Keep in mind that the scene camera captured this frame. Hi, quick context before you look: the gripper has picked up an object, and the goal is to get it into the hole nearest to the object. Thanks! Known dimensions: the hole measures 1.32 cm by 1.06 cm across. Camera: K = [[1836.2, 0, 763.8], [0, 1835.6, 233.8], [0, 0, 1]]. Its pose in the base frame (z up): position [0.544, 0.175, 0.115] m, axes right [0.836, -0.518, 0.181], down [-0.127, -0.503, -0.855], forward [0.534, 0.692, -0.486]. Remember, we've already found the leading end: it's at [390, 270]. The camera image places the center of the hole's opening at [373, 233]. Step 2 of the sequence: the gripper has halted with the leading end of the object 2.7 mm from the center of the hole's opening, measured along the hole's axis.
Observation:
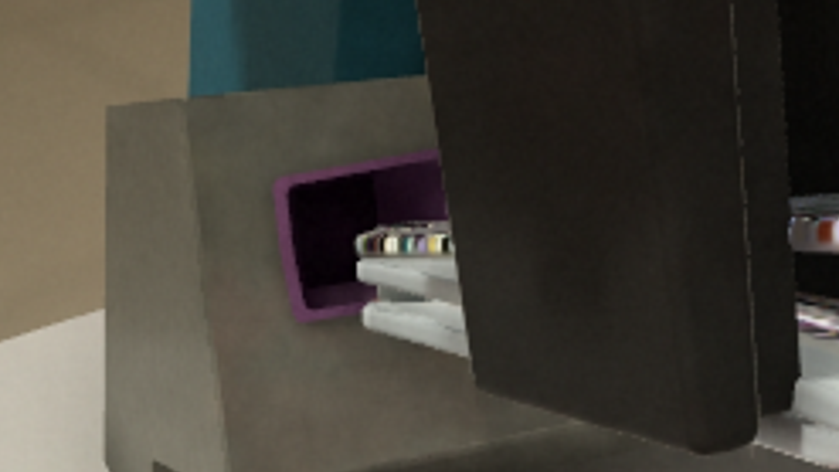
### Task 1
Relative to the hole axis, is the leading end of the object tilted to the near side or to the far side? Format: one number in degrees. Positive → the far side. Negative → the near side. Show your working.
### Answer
If it were straight, the object would be seen about 21° from end-on
It's seen about 27° from end-on
Its rear end leans 27 - 21 = 6° to the far side, so its leading end points to the near side
So: -6
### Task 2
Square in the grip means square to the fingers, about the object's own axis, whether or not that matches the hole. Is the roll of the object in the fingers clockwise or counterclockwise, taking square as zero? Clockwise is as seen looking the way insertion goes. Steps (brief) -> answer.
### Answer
Across its leading end, its midline runs from [386, 222] to [393, 317]
Square in the fingers, that would run from [385, 223] to [394, 317]
So it's rolled about 2° clockwise
So: clockwise
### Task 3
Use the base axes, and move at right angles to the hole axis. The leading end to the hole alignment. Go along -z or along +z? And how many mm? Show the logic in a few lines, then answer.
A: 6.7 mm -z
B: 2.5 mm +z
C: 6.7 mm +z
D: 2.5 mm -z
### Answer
Move toward the bottom of the picture ≈ -2.8 mm, along [-0.23, -0.47, -0.85]
Move to the far side ≈ -0.6 mm, along [0.97, -0.11, -0.20]
z: -2.8 × -0.85 + -0.6 × -0.2 = 2.5 mm
So: B
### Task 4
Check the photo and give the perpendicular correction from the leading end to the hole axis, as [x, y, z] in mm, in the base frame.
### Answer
[0.0, 1.4, 2.5]
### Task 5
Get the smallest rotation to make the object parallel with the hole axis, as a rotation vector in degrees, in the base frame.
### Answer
[-1, -3, -5]
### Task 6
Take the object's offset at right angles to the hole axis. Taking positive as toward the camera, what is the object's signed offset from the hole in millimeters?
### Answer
-0.6 mm
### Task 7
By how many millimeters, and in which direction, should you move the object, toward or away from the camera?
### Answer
0.6 mm toward the camera
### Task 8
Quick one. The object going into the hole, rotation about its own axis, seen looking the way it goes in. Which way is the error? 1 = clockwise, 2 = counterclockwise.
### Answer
1
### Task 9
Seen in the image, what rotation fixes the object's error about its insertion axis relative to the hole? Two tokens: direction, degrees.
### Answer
anticlockwise 3
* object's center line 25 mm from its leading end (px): [561, 288]
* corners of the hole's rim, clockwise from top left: [284, 177], [443, 158], [457, 287], [300, 312]
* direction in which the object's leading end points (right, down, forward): [-0.62, -0.03, 0.78]
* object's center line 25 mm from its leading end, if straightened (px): [528, 288]
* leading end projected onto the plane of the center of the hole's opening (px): [377, 268]
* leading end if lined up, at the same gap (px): [386, 234]
